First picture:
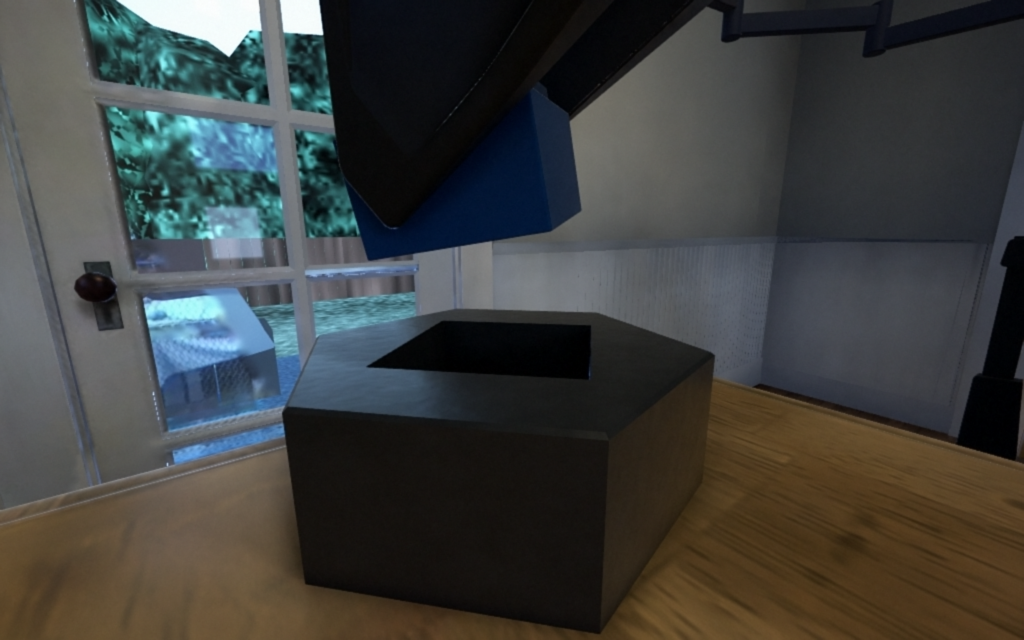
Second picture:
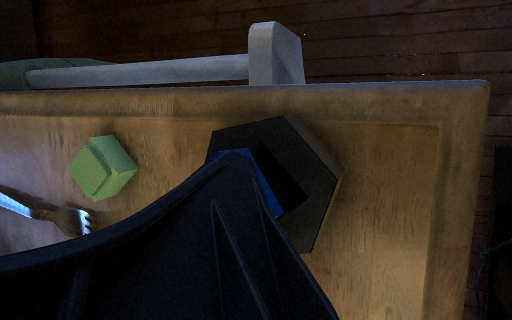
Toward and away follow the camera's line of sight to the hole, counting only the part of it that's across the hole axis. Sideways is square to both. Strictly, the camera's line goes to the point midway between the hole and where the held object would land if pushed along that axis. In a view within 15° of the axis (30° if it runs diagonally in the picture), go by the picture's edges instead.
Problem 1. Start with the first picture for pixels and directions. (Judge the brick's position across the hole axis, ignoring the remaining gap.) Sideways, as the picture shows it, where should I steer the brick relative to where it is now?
Further right
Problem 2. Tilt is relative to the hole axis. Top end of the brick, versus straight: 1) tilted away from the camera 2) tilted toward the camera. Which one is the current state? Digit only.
2
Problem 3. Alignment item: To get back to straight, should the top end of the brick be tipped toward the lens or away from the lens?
The top end should be tipped 4° away from the lens.
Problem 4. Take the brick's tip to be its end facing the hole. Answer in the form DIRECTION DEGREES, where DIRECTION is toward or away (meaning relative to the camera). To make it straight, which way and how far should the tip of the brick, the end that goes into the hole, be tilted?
toward 4
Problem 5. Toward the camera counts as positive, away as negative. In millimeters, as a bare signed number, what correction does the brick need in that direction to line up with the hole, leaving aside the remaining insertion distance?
2
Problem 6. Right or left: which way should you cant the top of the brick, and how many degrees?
Right, 11 degrees
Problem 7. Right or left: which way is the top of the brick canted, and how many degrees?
Left, 11 degrees
